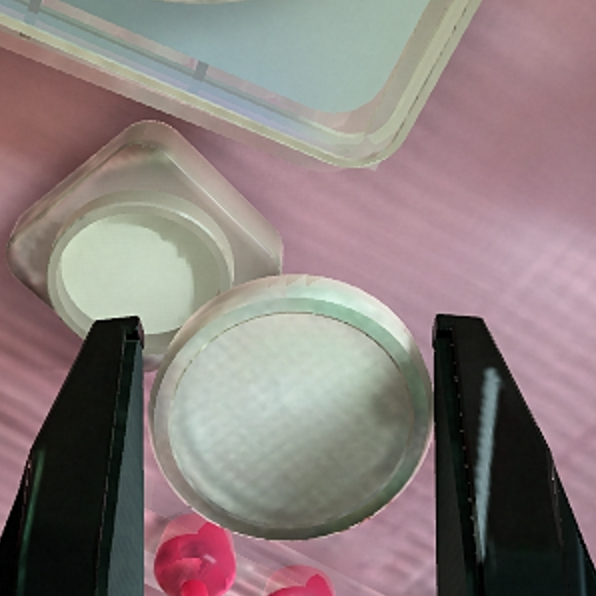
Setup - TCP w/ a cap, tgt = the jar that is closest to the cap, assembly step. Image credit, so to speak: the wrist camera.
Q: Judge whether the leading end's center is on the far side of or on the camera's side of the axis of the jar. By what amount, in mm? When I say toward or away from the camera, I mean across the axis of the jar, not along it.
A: 6.3 mm to the camera's side

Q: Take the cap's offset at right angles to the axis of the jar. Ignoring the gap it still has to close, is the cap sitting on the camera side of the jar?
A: Yes

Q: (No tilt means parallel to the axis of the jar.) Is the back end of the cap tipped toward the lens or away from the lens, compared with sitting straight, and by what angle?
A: Toward the lens, 16°

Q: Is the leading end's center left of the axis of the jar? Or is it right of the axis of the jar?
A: right
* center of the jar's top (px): (137, 283)
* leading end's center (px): (290, 401)
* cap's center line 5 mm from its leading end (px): (290, 418)
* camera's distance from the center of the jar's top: 16.5 cm
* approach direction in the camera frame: [0.07, -0.57, 0.82]
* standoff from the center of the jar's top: 31.4 mm
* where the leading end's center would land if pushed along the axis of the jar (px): (290, 259)
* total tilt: 16 deg
